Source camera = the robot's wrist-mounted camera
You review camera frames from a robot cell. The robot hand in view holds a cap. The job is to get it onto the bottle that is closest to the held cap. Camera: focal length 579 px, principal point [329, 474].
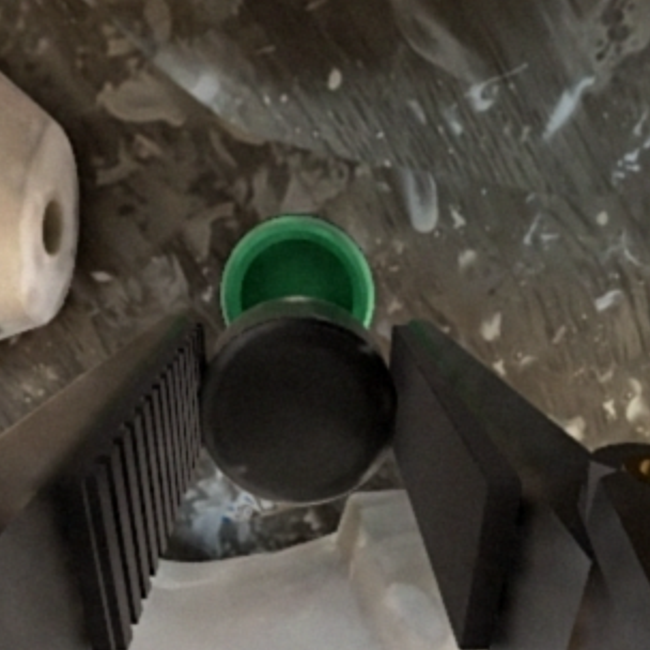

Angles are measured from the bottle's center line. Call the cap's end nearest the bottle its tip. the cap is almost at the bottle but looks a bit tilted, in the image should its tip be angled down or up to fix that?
its tip should be angled down.
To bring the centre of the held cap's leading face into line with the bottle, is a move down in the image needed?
No
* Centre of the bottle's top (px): [296, 300]
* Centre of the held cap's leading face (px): [297, 387]
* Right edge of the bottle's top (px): [368, 300]
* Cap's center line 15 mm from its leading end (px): [298, 416]
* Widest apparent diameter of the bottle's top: 151 px
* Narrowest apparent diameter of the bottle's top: 142 px
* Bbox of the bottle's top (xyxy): [223, 222, 367, 372]
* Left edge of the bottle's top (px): [223, 300]
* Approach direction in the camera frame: [-0.05, -0.30, 0.95]
